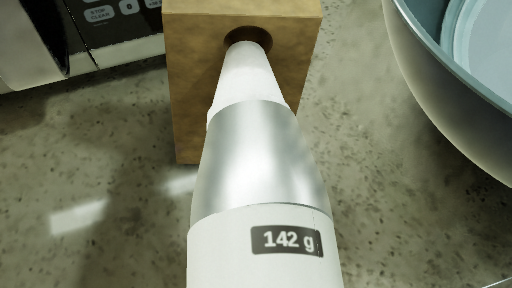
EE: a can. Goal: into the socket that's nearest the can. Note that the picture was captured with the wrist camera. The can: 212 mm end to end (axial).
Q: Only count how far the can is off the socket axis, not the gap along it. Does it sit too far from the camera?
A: Yes.
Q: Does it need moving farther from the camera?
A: No.
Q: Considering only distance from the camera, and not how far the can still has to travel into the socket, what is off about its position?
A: It is too far from the camera
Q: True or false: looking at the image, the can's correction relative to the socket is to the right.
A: True
